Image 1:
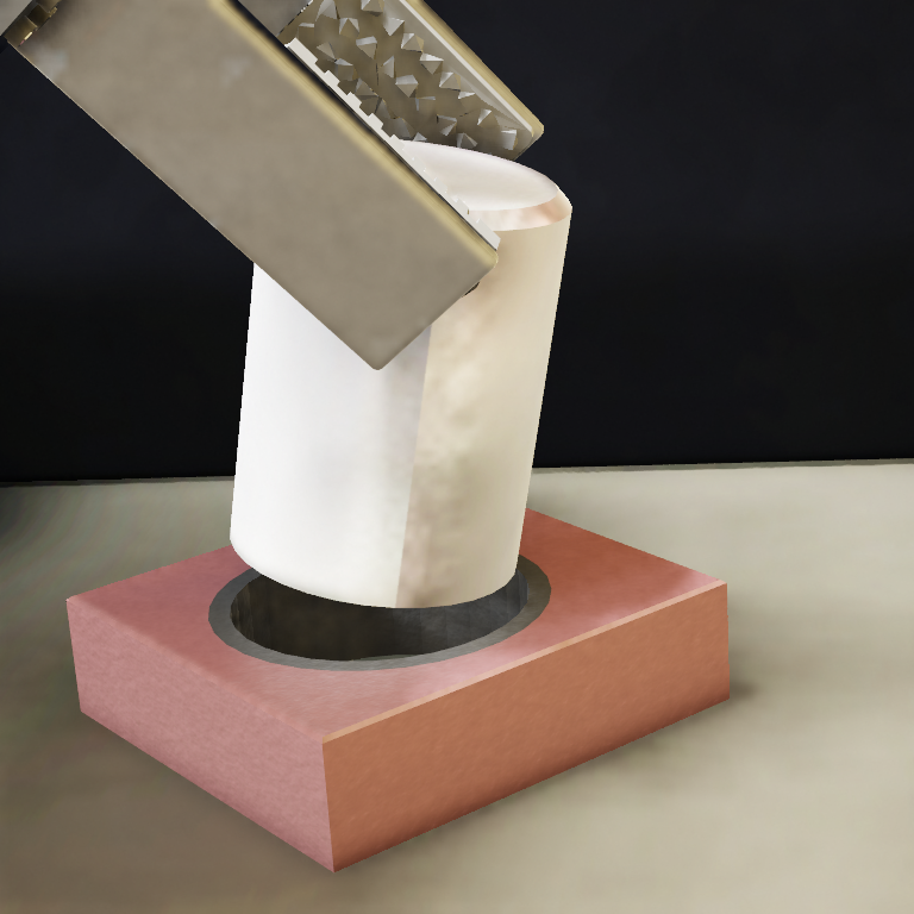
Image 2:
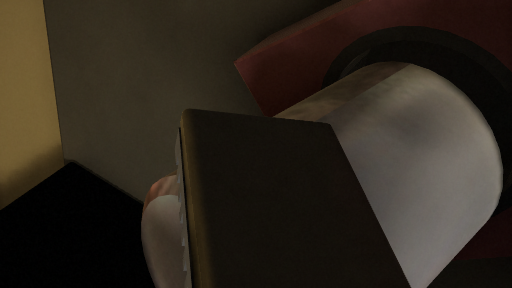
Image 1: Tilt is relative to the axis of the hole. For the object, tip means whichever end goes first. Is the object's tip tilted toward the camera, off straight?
No.
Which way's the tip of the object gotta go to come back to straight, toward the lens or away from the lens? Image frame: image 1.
Toward
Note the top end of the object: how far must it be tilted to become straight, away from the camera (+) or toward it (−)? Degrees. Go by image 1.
2.1°
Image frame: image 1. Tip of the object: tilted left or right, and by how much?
Left by 10.7°
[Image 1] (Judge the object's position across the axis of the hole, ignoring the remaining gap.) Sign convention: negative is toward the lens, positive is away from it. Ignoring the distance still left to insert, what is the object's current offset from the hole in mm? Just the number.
1.0
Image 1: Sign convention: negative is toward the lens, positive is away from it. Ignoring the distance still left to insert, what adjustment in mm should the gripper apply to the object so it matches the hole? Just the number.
-1.0
